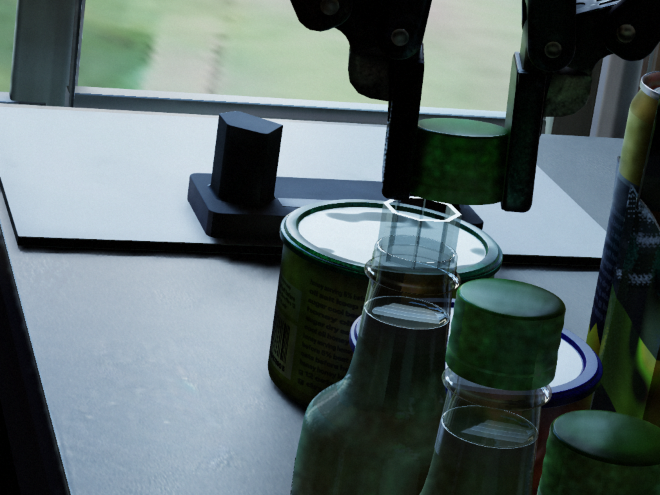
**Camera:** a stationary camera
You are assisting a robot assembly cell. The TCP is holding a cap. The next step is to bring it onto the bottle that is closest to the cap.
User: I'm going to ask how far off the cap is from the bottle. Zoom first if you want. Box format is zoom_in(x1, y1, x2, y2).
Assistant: zoom_in(340, 50, 560, 270)
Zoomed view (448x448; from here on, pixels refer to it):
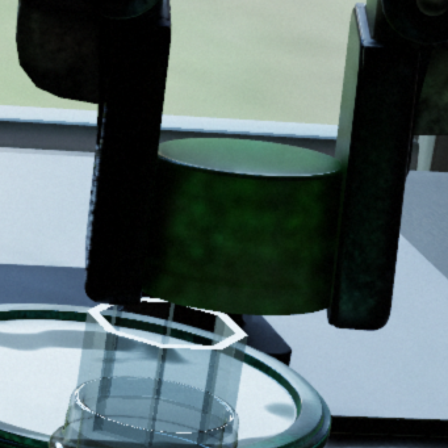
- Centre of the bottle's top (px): (167, 323)
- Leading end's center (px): (235, 292)
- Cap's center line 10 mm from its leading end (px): (242, 216)
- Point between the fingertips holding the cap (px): (232, 290)
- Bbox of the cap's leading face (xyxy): [135, 269, 335, 316]
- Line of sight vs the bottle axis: 72.0°
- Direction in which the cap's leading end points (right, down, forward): [-0.08, 0.97, 0.24]
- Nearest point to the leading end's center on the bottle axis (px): (172, 290)
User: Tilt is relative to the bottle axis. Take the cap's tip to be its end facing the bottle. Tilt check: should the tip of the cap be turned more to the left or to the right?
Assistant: left
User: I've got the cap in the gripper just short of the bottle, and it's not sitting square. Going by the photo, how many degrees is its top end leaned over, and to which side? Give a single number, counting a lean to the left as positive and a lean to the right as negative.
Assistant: 3.4°
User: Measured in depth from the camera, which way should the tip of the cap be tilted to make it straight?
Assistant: Away from the camera
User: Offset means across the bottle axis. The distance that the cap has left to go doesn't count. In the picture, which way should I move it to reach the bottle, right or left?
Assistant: left
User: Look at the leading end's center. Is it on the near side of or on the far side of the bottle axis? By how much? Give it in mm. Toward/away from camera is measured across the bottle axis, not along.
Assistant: 3.2 mm to the far side
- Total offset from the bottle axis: 8.6 mm
